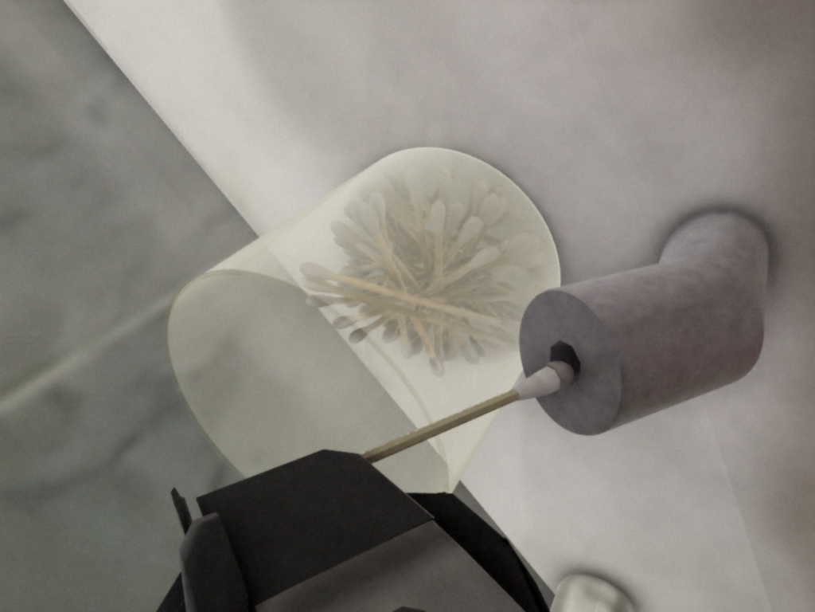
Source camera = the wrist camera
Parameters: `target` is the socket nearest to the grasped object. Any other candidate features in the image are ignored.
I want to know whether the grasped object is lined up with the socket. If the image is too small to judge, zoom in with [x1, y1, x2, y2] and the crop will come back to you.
[440, 260, 640, 460]
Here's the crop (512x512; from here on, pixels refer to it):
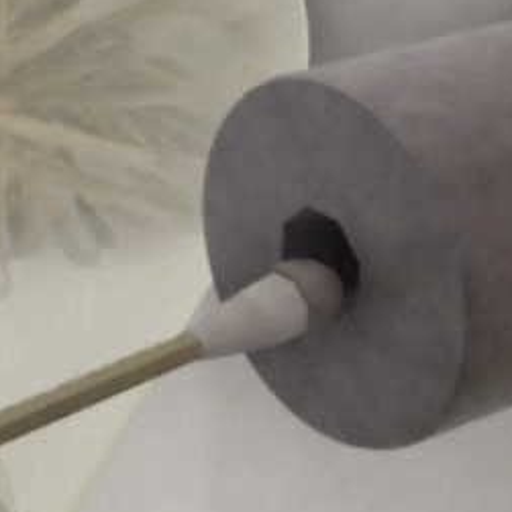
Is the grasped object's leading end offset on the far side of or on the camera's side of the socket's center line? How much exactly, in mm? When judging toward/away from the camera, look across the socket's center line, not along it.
Camera's side, 1.7 mm
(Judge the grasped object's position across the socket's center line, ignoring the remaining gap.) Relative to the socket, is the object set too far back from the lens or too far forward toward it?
Too far forward toward the lens, 1.7 mm.
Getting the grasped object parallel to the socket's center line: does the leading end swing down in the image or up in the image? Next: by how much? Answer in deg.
Down, 4.5°
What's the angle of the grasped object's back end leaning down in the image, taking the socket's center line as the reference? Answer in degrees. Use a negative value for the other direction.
4.5
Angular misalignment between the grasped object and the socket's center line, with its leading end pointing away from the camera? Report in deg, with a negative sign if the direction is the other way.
1.5
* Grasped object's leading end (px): (332, 284)
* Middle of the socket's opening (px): (319, 263)
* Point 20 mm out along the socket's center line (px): (88, 334)
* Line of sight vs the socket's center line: 52.2°
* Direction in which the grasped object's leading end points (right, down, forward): [0.85, -0.26, 0.45]
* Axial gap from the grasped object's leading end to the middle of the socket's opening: 0.9 mm
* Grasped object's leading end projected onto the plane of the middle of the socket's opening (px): (341, 281)
